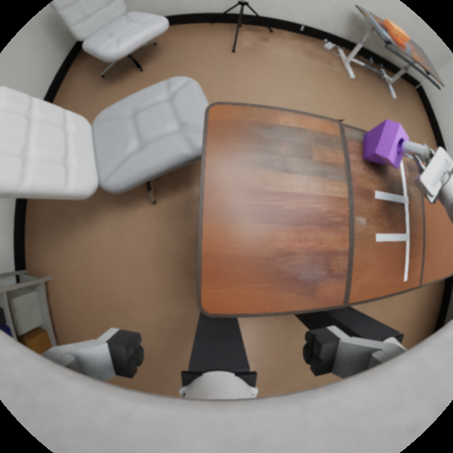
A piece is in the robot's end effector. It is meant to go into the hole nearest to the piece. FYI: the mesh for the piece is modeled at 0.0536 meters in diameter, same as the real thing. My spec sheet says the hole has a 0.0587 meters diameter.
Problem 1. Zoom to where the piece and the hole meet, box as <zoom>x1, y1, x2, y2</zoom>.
<zoom>340, 100, 440, 200</zoom>
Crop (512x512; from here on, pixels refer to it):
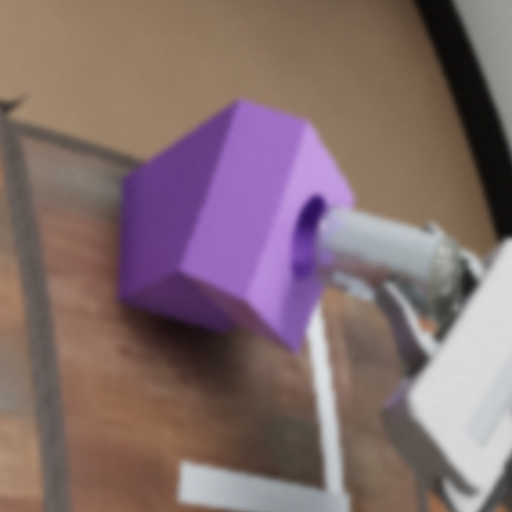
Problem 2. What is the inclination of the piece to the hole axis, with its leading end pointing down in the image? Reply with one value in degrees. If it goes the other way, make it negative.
7
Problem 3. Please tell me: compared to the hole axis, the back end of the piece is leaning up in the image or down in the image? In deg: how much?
7° up
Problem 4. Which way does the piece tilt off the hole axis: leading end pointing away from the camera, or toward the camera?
away
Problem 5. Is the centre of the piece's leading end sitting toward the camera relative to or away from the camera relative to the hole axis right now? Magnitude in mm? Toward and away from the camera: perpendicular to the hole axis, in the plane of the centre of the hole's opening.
Can't tell exactly from this view: probably between 8.0 mm toward and 19.0 mm away. I'd look again from closer, or from another side.
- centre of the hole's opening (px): [309, 237]
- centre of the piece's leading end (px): [330, 246]
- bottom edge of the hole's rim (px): [298, 280]
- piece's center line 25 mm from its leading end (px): [363, 255]
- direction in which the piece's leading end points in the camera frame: [-0.24, -0.46, 0.86]
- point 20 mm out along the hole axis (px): [334, 249]
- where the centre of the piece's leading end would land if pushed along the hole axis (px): [309, 236]
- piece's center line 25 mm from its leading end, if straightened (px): [363, 261]
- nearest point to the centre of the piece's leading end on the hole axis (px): [330, 247]
